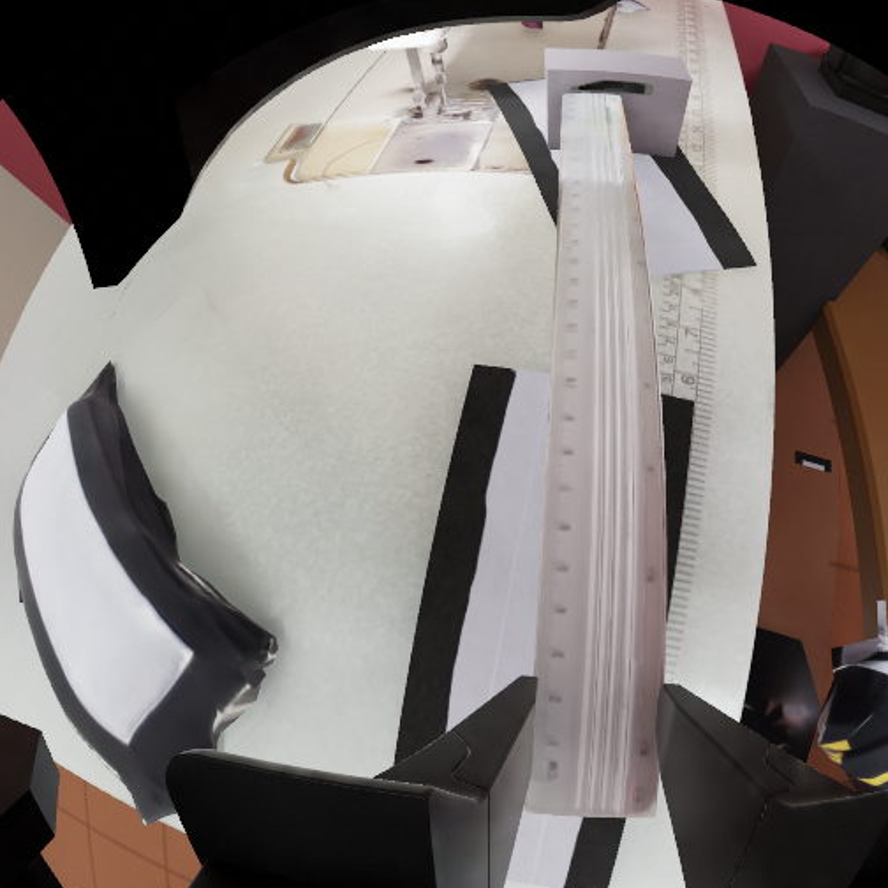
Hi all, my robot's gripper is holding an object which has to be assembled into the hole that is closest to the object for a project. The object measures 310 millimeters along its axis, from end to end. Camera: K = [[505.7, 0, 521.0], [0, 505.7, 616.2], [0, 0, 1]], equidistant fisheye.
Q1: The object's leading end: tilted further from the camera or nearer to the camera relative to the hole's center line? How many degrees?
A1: further, 7 degrees

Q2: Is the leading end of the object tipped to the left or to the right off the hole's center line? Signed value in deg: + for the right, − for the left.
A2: 1

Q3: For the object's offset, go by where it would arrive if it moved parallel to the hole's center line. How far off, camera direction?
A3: 3 mm too far from the camera.

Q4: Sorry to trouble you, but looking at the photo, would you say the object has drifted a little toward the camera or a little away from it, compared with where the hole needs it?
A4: away

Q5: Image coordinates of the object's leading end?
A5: (591, 94)

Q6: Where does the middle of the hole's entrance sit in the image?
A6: (612, 86)

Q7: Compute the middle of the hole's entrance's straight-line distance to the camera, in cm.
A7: 30.5 cm

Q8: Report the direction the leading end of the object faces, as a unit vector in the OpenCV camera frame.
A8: [0.06, -0.99, 0.15]

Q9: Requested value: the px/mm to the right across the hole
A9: 2.0

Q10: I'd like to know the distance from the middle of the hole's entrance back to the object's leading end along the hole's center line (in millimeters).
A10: 2 mm

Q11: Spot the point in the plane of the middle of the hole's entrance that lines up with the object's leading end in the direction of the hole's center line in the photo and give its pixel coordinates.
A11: (591, 92)

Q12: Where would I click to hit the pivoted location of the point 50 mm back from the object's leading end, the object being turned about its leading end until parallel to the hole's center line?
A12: (599, 141)
